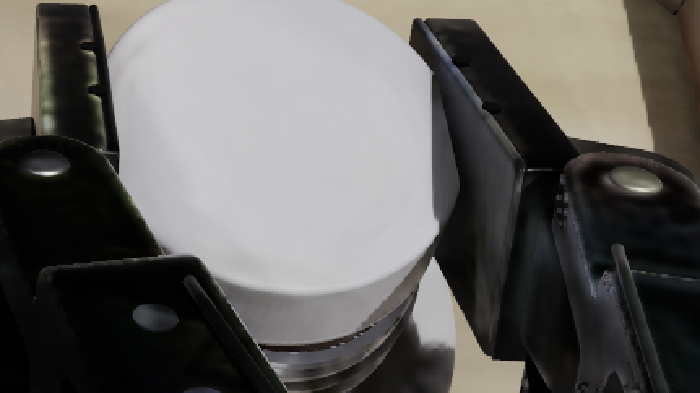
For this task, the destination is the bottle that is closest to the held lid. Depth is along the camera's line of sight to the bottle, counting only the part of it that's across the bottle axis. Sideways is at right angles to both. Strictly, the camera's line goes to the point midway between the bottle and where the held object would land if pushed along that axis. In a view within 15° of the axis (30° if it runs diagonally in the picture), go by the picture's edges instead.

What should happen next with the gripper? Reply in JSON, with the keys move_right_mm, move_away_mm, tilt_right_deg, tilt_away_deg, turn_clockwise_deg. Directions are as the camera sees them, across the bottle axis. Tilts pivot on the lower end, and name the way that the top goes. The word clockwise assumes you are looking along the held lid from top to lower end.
{"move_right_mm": 3.6, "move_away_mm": 1.7, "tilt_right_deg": 1, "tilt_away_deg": -5, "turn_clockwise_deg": 0}
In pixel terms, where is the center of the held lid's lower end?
(259, 178)
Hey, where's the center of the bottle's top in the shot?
(277, 222)
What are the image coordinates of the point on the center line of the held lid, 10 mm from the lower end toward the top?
(274, 129)
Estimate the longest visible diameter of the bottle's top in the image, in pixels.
302
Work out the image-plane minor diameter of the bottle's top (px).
260
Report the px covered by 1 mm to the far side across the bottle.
7.5
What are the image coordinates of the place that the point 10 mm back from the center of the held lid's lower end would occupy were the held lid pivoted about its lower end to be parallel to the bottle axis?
(273, 136)
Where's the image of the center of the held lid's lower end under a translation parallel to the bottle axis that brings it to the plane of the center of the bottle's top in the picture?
(244, 224)
